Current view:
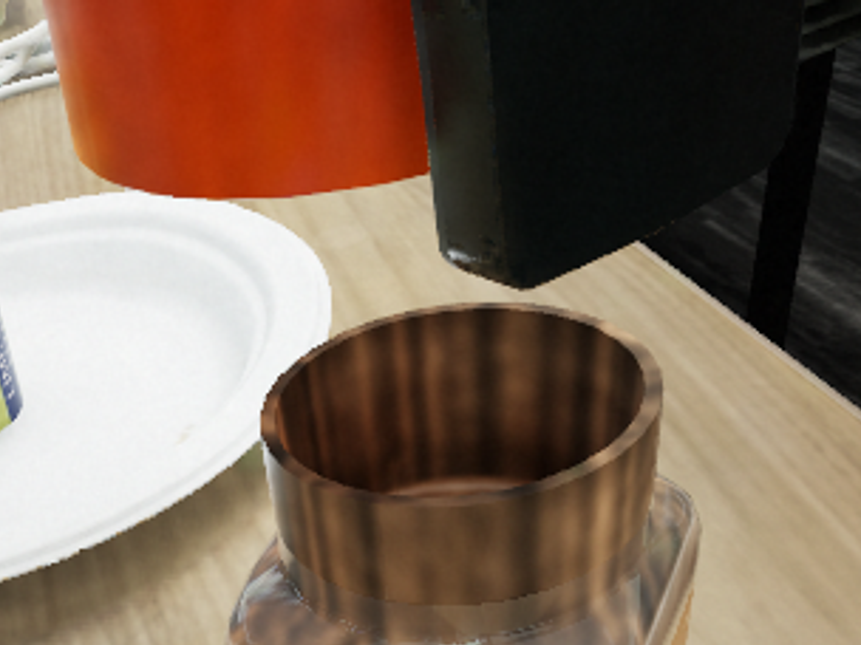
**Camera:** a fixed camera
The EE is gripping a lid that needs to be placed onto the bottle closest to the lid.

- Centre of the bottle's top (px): (451, 393)
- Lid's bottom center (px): (354, 80)
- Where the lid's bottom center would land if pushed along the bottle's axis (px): (382, 423)
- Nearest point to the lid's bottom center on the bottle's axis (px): (440, 48)
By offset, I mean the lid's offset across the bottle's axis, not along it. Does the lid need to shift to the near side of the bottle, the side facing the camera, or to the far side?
far
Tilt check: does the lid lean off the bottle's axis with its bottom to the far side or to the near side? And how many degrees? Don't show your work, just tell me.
0 degrees
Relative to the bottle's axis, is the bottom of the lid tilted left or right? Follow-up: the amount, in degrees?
0 degrees
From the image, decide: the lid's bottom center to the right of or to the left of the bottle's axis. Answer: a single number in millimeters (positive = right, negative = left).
-7
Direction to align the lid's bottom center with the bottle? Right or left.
Right
